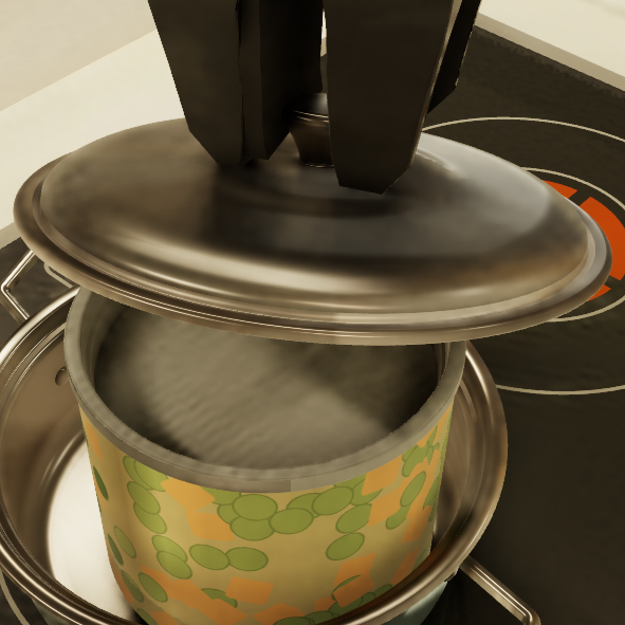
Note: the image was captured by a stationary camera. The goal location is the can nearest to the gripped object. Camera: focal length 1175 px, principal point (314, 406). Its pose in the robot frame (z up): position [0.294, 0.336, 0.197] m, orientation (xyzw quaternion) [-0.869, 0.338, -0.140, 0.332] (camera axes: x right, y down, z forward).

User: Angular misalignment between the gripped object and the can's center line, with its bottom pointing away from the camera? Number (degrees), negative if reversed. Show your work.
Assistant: If it were straight, the gripped object would be seen about 51° from end-on
It's seen about 71° from end-on
Its top leans 71 - 51 = 20° away from the camera, so its bottom points toward the camera
Final answer: -20
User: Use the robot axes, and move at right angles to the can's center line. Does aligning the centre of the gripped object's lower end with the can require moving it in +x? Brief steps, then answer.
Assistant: Move right ≈ -7.8 mm, along [0.74, -0.67, 0.00]
Move away from the camera ≈ -2.5 mm, along [0.67, 0.74, 0.00]
x: -7.8 × 0.74 + -2.5 × 0.67 = -7.4 mm
Final answer: No
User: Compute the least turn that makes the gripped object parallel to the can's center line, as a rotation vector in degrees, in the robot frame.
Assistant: [11, -16, 0]
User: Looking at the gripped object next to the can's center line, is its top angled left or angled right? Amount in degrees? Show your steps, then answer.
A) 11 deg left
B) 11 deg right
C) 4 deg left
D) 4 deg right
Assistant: Bottom at (315, 218)
10 mm back along its center line: (320, 155)
If it were straight, that would be at (316, 165)
The difference has a component of 4.7 px right
At about 6.68 px/mm, that's 4.7 / 6.68 = 0.7 mm
Its top leans asin(0.7 / 10) = 4° that way, so its bottom points left
Final answer: D
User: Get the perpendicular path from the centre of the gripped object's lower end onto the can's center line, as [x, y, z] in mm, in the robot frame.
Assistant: [-7.5, 3.4, 0.0]
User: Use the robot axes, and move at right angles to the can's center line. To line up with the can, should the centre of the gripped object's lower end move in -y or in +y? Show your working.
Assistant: Move right ≈ -7.8 mm, along [0.74, -0.67, 0.00]
Move away from the camera ≈ -2.5 mm, along [0.67, 0.74, 0.00]
y: -7.8 × -0.67 + -2.5 × 0.74 = 3.4 mm
Final answer: +y
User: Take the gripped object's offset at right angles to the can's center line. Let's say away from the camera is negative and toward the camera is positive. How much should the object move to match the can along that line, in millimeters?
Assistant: +2.5 mm
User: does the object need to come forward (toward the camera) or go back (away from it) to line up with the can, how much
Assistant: forward, 2.5 mm
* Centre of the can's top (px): (266, 324)
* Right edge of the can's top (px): (467, 325)
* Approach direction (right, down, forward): [-0.02, 0.67, 0.74]
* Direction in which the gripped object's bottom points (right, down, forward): [-0.08, 0.88, 0.47]
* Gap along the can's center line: 20.3 mm
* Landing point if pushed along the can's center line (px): (312, 314)
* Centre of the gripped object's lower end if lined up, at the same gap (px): (264, 228)
